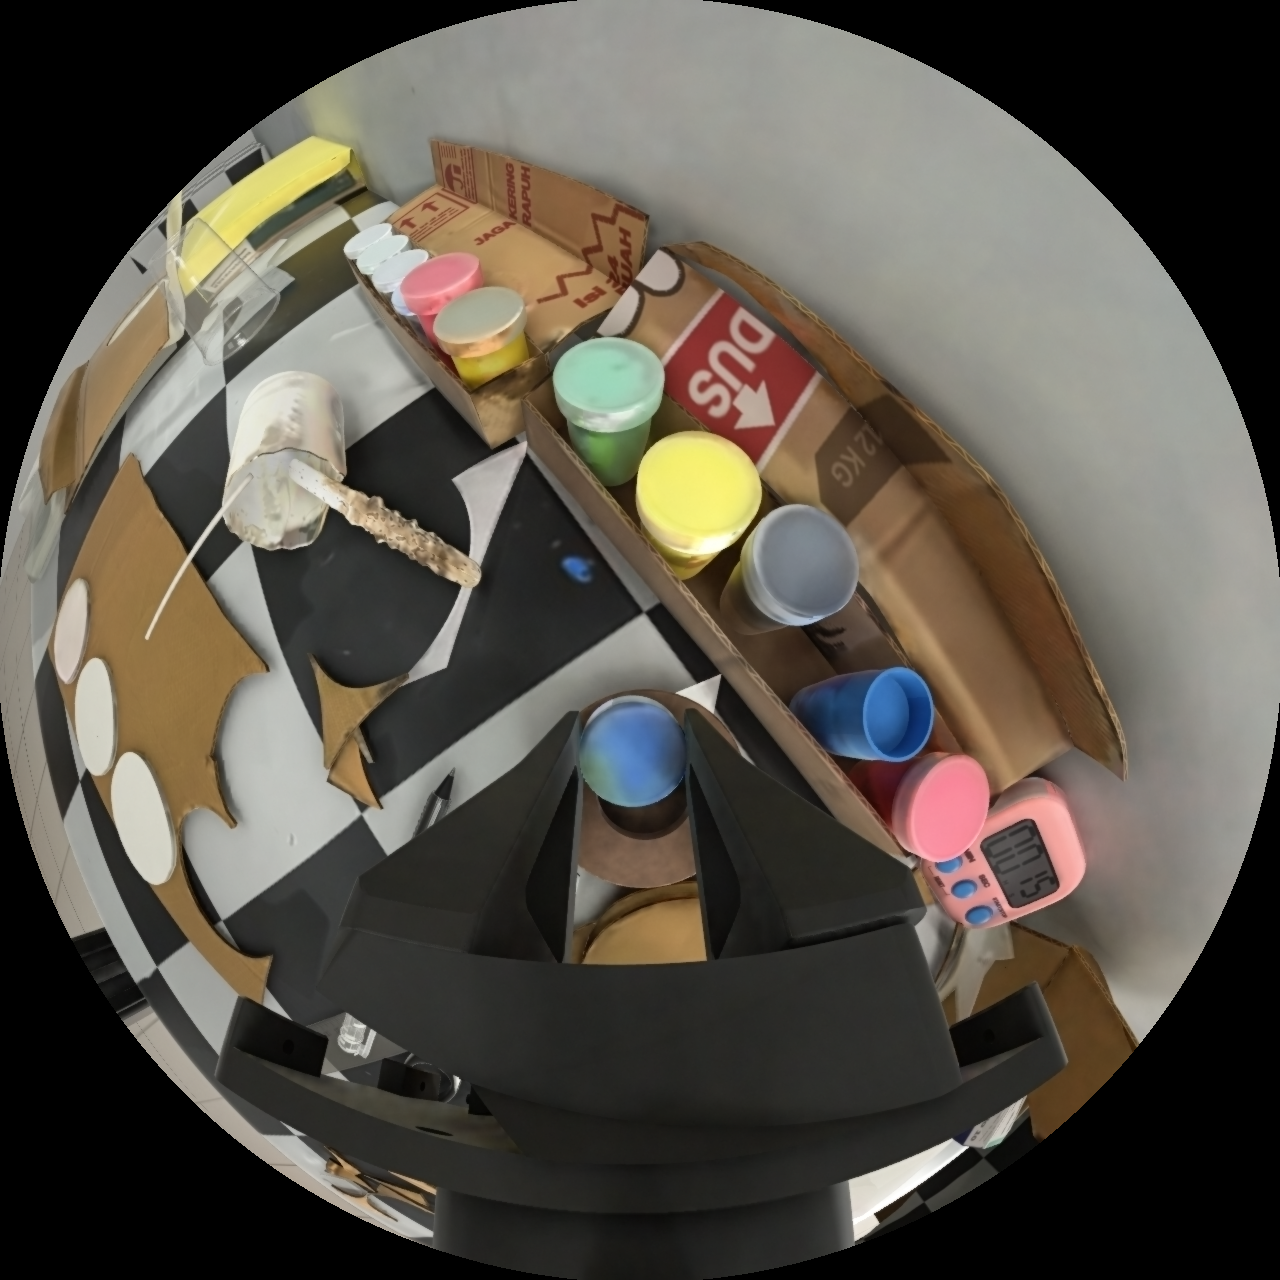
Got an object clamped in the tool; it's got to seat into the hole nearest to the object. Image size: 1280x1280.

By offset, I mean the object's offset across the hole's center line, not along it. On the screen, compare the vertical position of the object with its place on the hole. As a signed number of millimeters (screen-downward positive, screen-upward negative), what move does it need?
+14.7 mm
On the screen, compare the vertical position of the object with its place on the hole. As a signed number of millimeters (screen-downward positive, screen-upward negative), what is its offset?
-14.7 mm
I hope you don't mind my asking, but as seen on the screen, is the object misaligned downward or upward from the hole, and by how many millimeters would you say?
Upward, 14.7 mm
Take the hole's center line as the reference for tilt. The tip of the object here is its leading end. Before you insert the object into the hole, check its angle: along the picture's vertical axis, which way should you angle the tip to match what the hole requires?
Down
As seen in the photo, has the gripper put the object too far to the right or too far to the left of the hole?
It has put it too far to the left.
